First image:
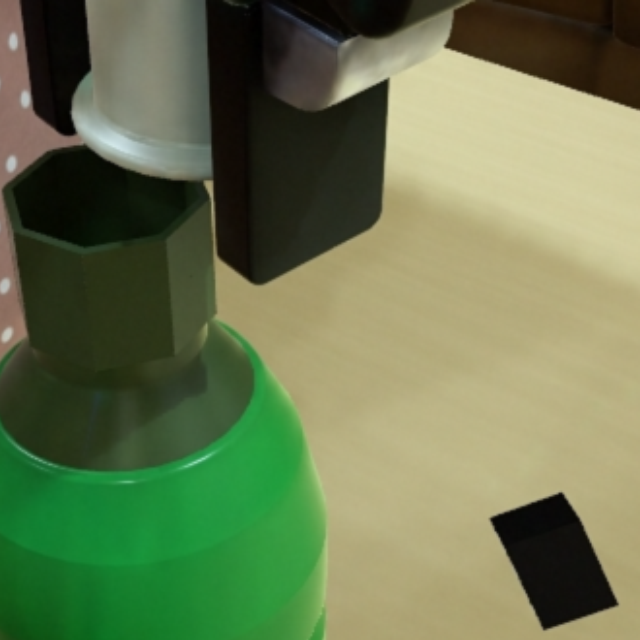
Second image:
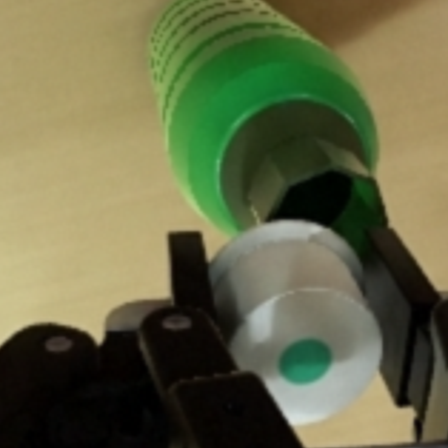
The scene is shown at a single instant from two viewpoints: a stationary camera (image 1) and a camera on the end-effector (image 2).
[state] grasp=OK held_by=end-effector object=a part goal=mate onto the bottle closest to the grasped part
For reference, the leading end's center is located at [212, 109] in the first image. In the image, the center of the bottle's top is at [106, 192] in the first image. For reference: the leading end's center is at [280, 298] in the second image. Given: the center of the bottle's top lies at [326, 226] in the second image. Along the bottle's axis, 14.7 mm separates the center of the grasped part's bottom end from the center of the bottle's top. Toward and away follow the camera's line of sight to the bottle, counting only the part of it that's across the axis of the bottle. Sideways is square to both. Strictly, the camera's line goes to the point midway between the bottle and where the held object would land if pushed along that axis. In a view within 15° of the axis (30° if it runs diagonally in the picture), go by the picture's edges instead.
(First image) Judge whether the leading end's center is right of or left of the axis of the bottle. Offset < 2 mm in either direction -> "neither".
right
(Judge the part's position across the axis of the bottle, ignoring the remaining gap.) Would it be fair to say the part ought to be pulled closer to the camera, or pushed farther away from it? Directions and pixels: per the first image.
pushed
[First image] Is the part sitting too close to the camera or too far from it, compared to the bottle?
Too close
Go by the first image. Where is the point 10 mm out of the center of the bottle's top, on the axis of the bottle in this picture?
[99, 128]
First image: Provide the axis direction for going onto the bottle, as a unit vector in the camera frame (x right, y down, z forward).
[0.05, 0.74, 0.67]
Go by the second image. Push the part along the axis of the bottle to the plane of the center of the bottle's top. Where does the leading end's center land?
[267, 267]
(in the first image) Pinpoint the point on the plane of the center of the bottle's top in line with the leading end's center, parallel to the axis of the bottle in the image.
[217, 207]
